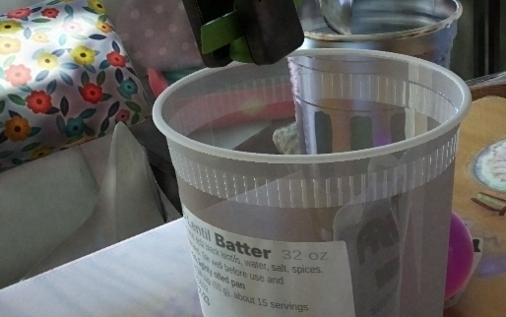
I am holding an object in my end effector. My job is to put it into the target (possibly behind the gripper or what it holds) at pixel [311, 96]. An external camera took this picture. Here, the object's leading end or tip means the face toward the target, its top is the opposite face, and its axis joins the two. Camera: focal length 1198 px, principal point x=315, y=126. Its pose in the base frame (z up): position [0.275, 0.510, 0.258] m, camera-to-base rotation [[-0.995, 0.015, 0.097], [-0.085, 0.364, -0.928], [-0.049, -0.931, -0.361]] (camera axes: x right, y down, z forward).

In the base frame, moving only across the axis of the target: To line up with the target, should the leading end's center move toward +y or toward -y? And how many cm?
2.73 cm -y
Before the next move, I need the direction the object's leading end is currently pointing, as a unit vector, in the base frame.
[0.01, 0.02, -1.00]
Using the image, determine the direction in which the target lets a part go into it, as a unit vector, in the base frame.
[0.00, 0.00, -1.00]
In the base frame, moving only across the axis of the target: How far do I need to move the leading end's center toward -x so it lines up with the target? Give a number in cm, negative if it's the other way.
1.49
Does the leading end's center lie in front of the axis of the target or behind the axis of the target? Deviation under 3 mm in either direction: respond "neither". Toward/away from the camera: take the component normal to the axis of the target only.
in front
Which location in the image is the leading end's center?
x=256, y=55
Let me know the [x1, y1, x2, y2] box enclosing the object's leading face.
[230, 48, 283, 63]
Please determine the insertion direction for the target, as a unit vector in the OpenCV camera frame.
[0.05, 0.93, 0.36]
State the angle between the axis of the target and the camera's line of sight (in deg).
70
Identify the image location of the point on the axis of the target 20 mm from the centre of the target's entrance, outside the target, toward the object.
x=308, y=44
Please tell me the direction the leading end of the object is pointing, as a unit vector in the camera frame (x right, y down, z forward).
[0.04, 0.94, 0.34]
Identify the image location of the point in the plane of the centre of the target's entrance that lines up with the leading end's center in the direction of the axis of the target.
x=261, y=124
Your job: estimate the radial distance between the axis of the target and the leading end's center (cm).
3.12
